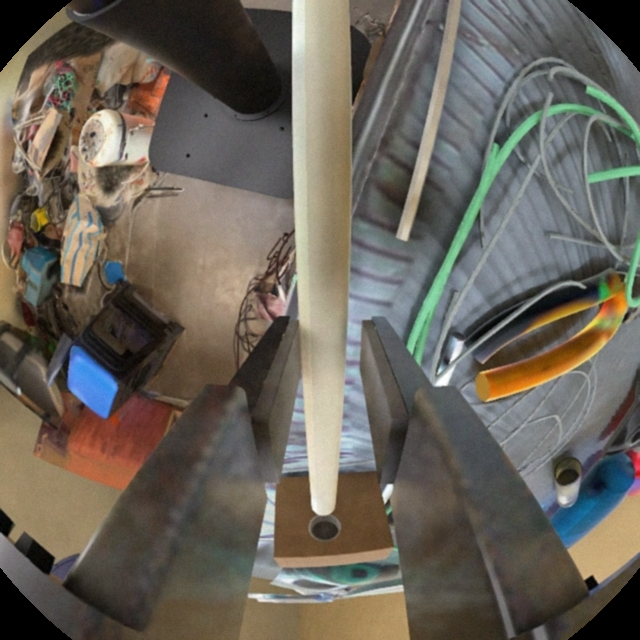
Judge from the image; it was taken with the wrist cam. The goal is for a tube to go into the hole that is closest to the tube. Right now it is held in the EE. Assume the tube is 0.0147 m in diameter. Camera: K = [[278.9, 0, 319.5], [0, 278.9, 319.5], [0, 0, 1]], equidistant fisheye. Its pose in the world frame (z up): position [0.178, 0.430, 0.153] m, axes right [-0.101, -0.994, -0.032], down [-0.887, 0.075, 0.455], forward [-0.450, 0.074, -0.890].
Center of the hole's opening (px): (324,527)
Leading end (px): (323,505)
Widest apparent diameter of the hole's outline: 30 px
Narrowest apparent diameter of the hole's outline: 25 px
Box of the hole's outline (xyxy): [310, 515, 339, 540]
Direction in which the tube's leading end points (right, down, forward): [0.01, 0.88, 0.48]
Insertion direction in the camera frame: [0.03, 0.89, 0.45]
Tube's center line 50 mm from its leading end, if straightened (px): (321,465)
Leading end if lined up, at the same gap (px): (324,513)
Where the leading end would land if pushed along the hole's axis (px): (324,520)
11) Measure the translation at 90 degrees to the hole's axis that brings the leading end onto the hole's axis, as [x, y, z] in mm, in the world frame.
[0.0, -0.6, 5.8]
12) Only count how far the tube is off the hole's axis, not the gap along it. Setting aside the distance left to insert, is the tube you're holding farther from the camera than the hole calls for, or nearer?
Farther
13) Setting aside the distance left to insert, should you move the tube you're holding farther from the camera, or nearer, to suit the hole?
Nearer
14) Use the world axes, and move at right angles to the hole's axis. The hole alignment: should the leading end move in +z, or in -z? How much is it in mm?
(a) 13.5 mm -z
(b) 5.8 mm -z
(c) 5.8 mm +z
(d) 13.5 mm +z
c
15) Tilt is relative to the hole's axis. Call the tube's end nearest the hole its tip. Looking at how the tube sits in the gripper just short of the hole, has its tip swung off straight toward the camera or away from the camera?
Its tip has swung 1.8° away from the camera.
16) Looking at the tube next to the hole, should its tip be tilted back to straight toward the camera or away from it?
Its tip should be tilted back toward the camera.
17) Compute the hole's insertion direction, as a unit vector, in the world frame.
[-1.00, 0.08, 0.00]
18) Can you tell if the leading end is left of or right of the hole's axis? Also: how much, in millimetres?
Left, 0.3 mm
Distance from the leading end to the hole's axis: 5.8 mm
